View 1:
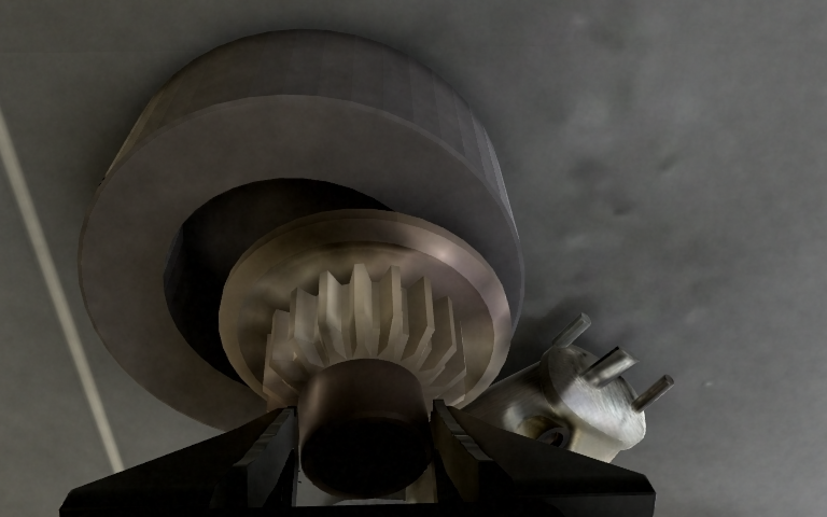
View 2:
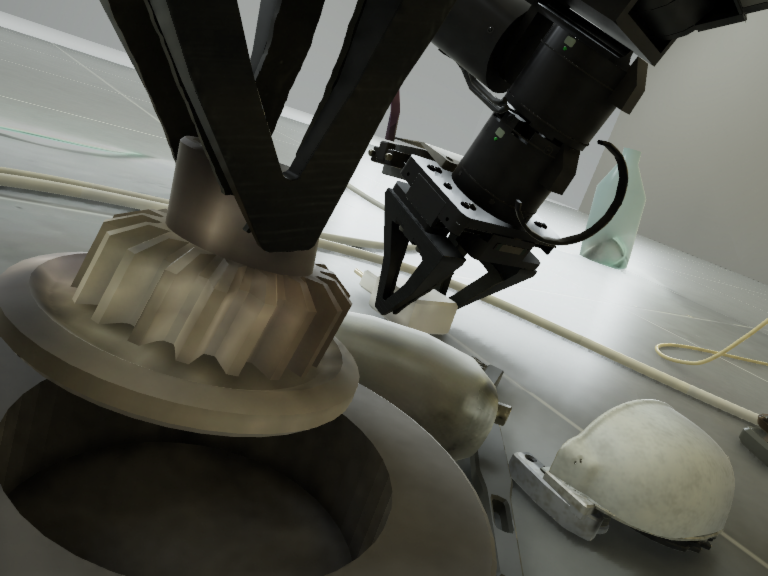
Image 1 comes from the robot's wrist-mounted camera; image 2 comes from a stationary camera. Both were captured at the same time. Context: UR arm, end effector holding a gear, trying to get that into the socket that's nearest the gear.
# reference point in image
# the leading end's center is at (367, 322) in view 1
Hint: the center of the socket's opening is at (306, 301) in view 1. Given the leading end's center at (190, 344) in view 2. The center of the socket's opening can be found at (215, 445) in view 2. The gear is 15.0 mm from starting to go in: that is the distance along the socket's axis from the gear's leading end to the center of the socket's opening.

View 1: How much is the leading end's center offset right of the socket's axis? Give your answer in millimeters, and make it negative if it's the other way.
17.9

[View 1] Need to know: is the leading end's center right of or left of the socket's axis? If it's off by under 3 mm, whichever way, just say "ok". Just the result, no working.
Right

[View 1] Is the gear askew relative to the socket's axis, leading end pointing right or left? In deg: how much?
0°

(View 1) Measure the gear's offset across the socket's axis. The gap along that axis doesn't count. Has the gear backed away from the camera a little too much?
No

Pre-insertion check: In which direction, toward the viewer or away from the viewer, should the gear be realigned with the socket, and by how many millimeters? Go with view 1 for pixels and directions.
Away from the viewer, 5.8 mm

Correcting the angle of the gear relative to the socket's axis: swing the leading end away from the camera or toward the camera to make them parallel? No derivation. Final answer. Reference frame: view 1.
Away
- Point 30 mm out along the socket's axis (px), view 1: (297, 372)
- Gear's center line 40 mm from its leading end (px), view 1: (365, 440)
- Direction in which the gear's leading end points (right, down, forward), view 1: [-0.04, -0.63, 0.77]
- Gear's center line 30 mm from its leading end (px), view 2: (232, 224)
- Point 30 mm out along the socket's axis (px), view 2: (253, 321)
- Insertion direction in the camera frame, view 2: [-0.33, 0.91, 0.25]
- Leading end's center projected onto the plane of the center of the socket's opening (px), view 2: (174, 400)
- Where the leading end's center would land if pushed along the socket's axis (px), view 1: (367, 289)

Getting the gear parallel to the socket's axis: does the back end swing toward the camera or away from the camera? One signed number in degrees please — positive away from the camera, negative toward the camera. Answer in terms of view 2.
-1
